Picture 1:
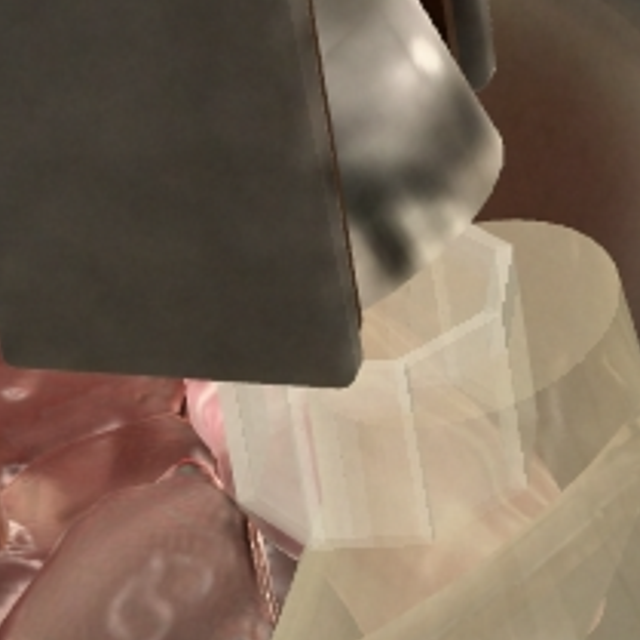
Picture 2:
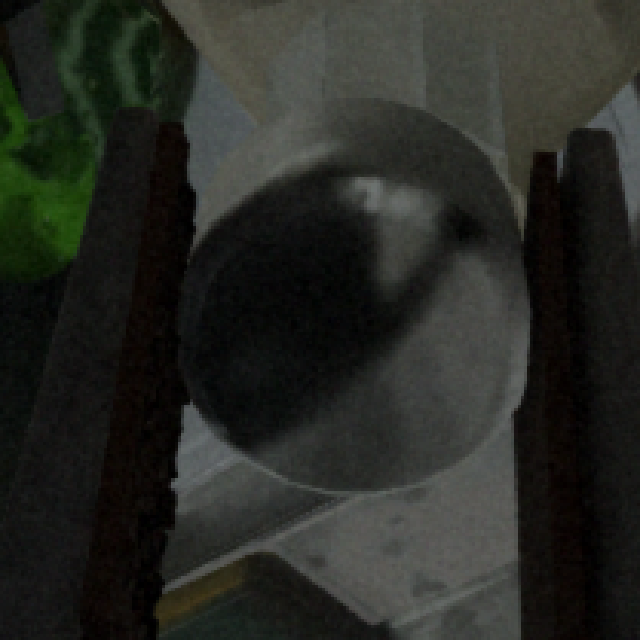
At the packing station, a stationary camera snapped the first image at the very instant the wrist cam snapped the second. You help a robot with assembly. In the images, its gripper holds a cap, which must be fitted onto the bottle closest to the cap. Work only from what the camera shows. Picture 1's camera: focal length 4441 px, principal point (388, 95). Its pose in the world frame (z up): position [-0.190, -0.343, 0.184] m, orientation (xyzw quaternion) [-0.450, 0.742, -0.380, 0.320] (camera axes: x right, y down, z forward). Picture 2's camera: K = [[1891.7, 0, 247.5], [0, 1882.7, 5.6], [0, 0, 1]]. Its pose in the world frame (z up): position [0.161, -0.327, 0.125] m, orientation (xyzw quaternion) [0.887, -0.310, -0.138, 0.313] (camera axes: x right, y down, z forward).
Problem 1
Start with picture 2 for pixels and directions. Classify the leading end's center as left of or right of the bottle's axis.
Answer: Left
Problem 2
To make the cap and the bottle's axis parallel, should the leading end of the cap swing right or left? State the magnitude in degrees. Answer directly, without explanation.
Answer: Left, 1°
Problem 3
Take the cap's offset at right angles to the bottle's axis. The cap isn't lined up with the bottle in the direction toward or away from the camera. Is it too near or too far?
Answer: Too near
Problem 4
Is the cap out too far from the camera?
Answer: No
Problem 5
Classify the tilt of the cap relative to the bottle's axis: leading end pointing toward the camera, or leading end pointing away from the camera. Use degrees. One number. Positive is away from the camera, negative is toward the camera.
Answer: 22
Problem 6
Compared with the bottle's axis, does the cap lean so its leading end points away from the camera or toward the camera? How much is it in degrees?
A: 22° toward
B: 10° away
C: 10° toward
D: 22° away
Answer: D
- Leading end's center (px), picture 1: (330, 236)
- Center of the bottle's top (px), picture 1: (359, 286)
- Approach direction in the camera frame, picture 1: [0.13, 0.85, 0.51]
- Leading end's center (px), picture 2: (356, 247)
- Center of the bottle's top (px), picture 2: (388, 201)
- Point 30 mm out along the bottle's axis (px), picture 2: (390, 461)
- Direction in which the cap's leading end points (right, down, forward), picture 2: [0.07, -0.31, 0.95]
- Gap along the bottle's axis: 6.6 mm
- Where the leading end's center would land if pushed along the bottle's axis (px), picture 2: (357, 197)
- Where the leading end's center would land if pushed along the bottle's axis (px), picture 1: (342, 308)
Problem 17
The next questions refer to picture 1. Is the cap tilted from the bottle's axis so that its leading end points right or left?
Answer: Right
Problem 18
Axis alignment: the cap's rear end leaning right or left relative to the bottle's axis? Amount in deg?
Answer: Left, 21°
